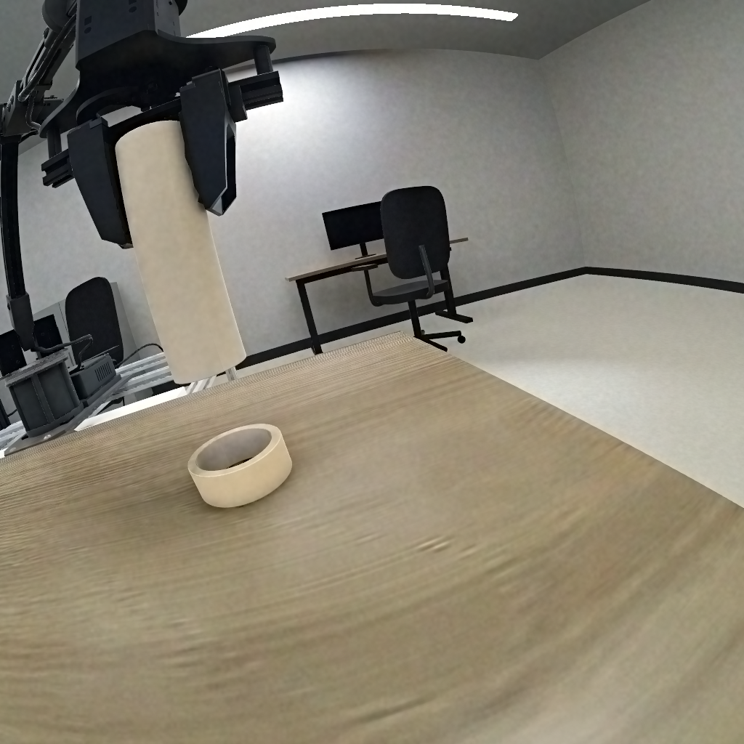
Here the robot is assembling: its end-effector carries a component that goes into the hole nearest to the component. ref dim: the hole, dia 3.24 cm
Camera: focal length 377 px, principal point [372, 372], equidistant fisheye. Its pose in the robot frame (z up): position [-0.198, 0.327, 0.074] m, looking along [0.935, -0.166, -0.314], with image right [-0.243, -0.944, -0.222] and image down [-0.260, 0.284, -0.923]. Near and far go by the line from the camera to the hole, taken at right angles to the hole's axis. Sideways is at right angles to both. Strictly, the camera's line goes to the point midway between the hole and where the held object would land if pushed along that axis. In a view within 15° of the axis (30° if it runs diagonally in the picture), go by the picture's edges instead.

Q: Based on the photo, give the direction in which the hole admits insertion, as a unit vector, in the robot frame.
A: [0.00, 0.00, -1.00]
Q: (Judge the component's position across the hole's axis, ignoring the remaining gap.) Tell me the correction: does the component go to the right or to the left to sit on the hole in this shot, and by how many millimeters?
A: To the left, 2.7 millimeters
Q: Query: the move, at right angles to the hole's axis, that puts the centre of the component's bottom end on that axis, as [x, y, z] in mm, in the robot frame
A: [0.2, 2.8, 0.0]
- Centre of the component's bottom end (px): [210, 368]
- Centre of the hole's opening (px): [233, 447]
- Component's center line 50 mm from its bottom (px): [172, 237]
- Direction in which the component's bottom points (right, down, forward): [0.22, 0.92, 0.33]
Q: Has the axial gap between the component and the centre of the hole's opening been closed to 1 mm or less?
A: No
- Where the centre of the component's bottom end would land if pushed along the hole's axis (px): [239, 445]
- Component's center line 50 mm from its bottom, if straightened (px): [172, 238]
